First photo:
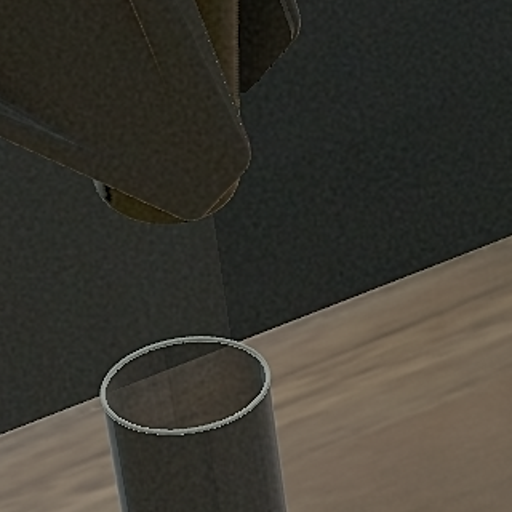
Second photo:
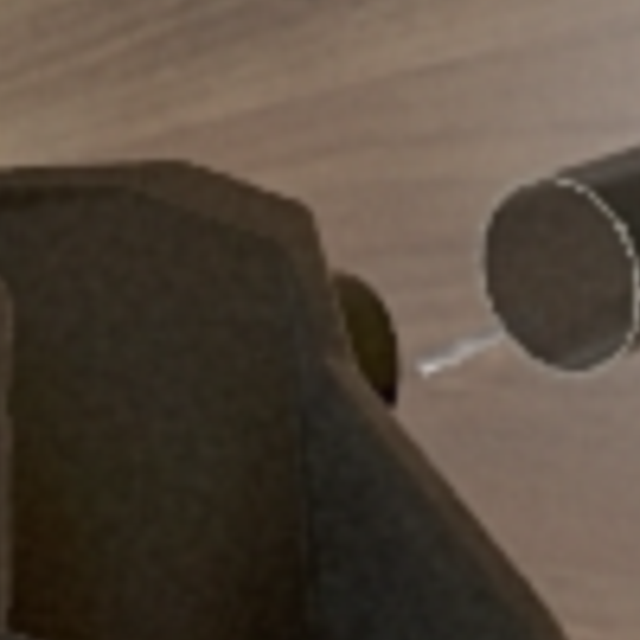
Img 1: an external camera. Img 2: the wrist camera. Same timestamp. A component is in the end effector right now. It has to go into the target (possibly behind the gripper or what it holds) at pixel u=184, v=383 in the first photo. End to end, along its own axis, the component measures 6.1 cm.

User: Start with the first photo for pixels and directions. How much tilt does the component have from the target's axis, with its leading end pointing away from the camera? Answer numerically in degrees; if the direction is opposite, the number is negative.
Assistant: 13
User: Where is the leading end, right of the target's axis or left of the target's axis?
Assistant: Right
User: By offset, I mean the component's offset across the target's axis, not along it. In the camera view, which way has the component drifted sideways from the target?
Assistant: To the right
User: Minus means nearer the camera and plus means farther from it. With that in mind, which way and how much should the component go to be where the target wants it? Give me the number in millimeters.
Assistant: -1.3 mm
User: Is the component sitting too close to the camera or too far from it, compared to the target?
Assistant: Too far
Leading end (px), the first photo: (166, 176)
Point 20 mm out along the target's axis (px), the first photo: (161, 229)
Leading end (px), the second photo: (338, 365)
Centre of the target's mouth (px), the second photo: (555, 278)
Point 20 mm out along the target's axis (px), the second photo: (400, 337)
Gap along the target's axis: 25.8 mm
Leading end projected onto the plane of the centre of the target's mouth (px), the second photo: (541, 286)
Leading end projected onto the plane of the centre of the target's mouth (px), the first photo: (196, 375)
